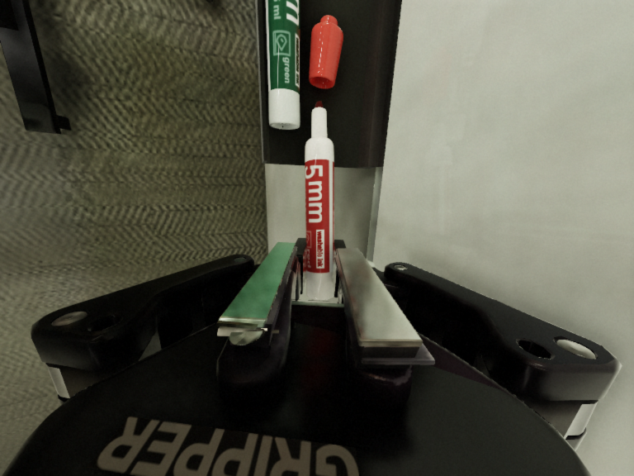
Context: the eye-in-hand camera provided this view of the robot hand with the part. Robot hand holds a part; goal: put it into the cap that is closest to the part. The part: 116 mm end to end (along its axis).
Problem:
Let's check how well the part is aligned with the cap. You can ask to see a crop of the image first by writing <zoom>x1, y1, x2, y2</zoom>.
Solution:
<zoom>250, 40, 390, 180</zoom>
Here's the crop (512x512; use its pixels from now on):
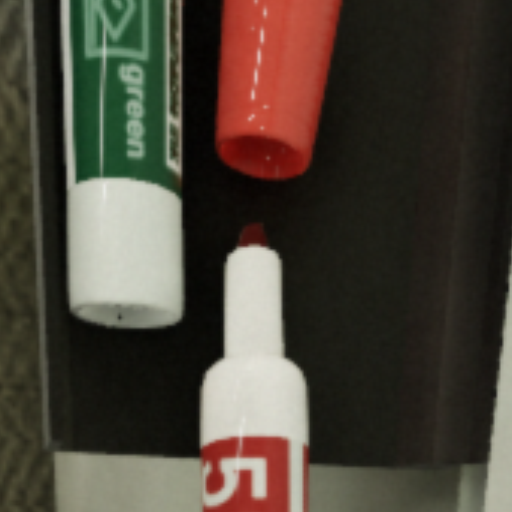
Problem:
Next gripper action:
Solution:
Swing the part's back end 8 degrees to the left and 10 degrees further from the camera, pivoting on its leading end. Move the part 5 mm further from the camera. Then slide it straight in.
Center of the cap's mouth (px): (262, 157)
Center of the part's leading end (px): (252, 226)
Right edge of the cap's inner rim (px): (303, 165)
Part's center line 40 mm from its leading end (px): (255, 482)
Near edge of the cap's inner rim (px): (265, 137)
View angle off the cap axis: 68 degrees
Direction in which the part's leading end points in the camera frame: [-0.01, -1.00, -0.09]
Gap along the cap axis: 12 mm
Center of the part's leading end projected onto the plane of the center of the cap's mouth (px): (263, 142)
